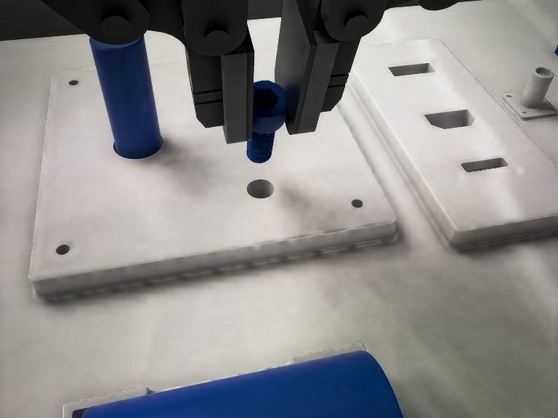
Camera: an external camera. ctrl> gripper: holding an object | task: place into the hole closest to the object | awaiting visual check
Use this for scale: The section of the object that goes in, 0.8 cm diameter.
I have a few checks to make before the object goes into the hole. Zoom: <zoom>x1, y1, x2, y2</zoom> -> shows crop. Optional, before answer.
<zoom>170, 40, 340, 210</zoom>
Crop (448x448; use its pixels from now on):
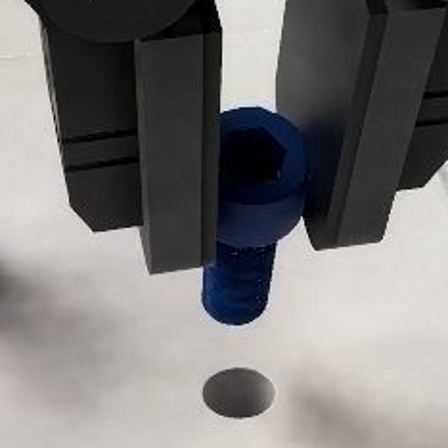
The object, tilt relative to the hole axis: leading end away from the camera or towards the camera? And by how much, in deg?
19° away
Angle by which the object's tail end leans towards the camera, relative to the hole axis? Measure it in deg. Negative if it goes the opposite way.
19
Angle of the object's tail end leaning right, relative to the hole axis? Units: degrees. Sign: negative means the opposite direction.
4
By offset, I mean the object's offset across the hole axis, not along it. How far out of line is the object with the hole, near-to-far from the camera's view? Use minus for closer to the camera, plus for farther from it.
+4.3 mm
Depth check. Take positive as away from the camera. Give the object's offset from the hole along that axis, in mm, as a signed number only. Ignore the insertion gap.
+4.3
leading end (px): (234, 297)
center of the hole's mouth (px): (238, 392)
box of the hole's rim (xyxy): [203, 368, 274, 417]
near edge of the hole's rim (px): (239, 417)
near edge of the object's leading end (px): (234, 326)
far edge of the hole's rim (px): (238, 368)
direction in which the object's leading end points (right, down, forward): [-0.10, 0.42, 0.90]
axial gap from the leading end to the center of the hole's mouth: 11.7 mm
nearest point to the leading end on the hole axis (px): (239, 320)
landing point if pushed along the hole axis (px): (234, 369)
